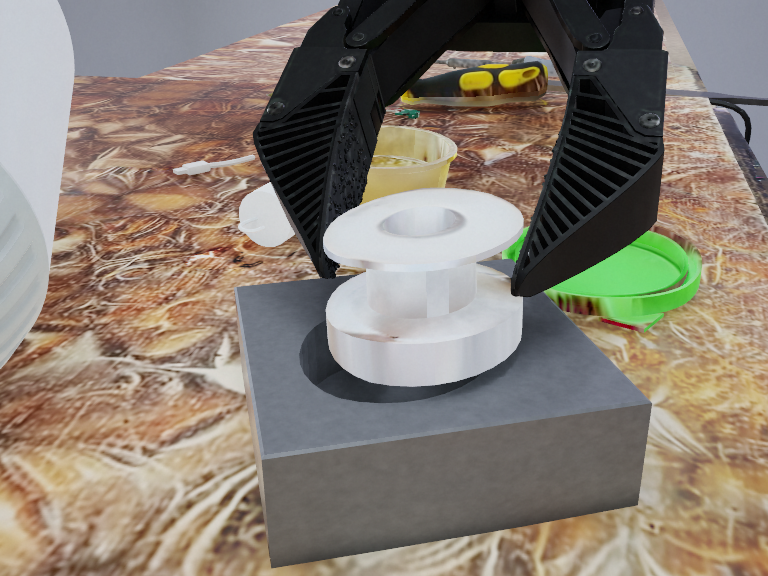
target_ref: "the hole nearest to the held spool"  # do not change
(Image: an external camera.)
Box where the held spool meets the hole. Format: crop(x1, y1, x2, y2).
crop(250, 100, 670, 520)
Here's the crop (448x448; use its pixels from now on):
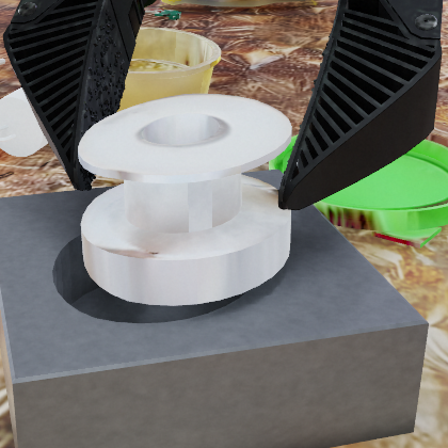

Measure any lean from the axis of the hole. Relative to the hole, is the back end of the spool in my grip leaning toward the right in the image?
No

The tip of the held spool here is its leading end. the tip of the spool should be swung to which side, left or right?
left

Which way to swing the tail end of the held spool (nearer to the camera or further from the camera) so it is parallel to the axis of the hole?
further

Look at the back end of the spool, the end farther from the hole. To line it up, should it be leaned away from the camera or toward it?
Away

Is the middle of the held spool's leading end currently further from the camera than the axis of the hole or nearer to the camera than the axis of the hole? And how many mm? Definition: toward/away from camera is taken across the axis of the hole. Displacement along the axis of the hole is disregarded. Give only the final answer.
0 mm

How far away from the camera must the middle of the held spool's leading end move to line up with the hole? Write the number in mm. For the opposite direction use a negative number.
0

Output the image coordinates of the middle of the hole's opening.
[151, 264]

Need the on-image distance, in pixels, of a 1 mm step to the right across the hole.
4.0

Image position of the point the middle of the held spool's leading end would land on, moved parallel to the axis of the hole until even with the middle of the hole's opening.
[181, 265]
